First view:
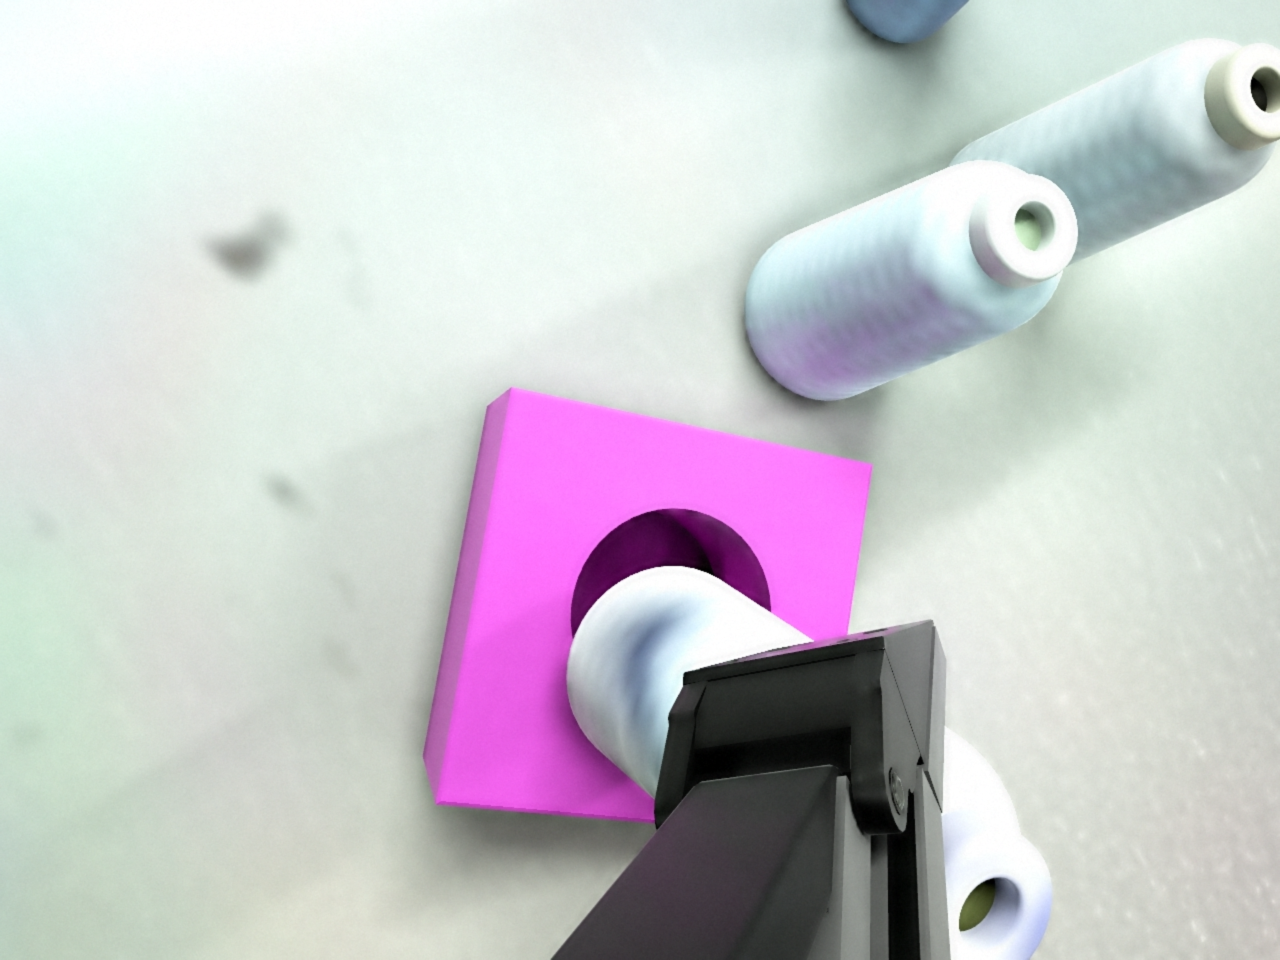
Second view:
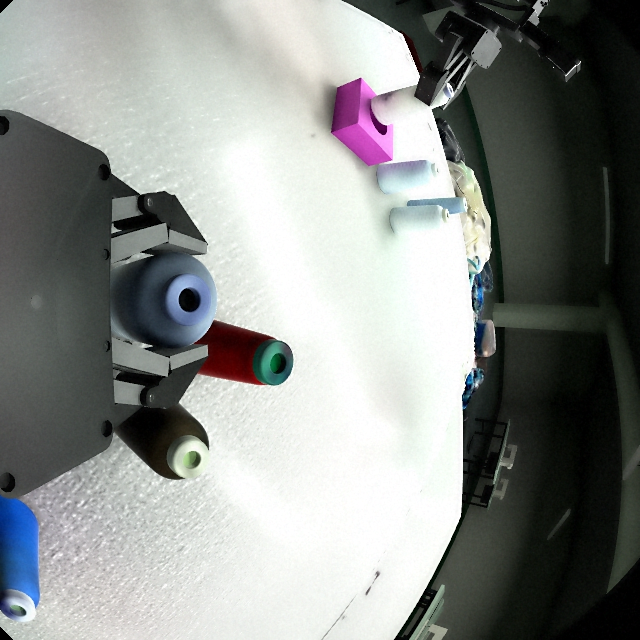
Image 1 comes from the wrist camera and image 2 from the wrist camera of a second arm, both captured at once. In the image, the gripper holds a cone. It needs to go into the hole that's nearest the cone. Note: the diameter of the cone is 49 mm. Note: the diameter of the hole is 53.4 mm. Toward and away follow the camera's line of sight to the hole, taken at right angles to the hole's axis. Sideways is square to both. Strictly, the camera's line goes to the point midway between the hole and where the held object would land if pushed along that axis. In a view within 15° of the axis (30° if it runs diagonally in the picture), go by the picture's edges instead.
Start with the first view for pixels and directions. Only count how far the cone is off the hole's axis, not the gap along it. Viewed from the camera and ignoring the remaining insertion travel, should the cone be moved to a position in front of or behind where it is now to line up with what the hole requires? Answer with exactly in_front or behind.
behind
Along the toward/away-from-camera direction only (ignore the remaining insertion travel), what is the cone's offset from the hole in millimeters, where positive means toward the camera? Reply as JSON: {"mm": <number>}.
{"mm": 1.6}
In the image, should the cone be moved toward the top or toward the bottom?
Top
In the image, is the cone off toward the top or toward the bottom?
Bottom
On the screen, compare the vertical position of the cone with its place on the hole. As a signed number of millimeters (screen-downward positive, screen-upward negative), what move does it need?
-12.5 mm
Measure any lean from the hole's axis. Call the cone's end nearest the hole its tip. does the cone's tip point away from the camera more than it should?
no
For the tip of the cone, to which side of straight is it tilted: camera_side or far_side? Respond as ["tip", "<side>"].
["tip", "camera_side"]
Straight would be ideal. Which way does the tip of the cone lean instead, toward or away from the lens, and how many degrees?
Toward the lens, 6°
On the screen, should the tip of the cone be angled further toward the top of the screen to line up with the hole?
No
